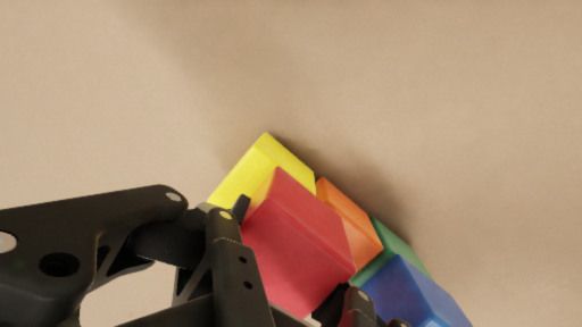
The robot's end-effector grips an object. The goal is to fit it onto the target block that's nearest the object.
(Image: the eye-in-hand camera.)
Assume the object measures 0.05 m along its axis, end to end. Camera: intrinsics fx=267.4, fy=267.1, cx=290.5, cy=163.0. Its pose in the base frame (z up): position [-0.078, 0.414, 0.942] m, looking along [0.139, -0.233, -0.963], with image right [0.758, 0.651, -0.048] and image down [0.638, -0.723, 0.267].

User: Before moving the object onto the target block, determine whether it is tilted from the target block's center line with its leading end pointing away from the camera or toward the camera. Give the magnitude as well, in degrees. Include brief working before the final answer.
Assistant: Leading end at [283, 219]
30 mm back along its center line: [279, 248]
If it were straight, that would be at [279, 248]
The difference has a component of 0.4 px away from the camera
At about 1.78 px/mm, that's 0.4 / 1.78 = 0.2 mm
Its tail end leans asin(0.2 / 30) = 0° that way
Final answer: 0°
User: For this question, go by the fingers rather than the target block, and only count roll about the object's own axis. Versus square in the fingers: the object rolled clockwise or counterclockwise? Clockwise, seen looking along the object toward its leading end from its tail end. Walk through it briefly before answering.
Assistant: Across its leading end, its midline runs from [251, 194] to [314, 244]
Square in the fingers, that would run from [248, 198] to [317, 240]
So it's rolled about 8° clockwise
Final answer: Clockwise
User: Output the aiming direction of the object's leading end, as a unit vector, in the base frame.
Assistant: [-0.01, 0.00, -1.00]
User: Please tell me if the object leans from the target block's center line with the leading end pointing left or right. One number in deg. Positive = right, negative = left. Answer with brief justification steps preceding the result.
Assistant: Leading end at [283, 219]
30 mm back along its center line: [279, 248]
If it were straight, that would be at [279, 248]
The difference has a component of 0.3 px right
At about 2.03 px/mm, that's 0.3 / 2.03 = 0.1 mm
Its tail end leans asin(0.1 / 30) = 0° that way
Final answer: 0
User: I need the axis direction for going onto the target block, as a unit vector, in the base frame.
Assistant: [0.00, 0.00, -1.00]
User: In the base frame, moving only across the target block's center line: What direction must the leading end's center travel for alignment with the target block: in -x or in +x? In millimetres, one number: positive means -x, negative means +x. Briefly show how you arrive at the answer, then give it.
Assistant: Move right ≈ -16.8 mm, along [0.90, 0.43, 0.00]
Move away from the camera ≈ -5.9 mm, along [0.43, -0.90, 0.00]
x: -16.8 × 0.9 + -5.9 × 0.43 = -17.7 mm
Final answer: 17.7
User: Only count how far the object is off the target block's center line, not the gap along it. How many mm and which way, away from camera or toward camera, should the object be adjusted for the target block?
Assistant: 5.9 mm toward the camera.
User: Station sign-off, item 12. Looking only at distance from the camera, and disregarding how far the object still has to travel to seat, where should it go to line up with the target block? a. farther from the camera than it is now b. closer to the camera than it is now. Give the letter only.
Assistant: b
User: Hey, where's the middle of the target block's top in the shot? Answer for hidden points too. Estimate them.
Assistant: [260, 199]
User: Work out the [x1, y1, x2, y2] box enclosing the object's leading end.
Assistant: [226, 163, 342, 269]
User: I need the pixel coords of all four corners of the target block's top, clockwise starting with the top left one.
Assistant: [254, 143], [317, 196], [266, 249], [204, 202]
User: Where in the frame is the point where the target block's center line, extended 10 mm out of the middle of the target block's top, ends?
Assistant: [257, 206]
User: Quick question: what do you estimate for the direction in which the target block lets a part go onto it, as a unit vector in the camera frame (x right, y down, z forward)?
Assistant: [0.05, -0.27, 0.96]
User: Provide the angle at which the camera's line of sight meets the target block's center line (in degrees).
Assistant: 25
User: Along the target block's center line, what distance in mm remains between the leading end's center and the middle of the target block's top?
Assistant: 6.2 mm
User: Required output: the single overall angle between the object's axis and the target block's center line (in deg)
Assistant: 0
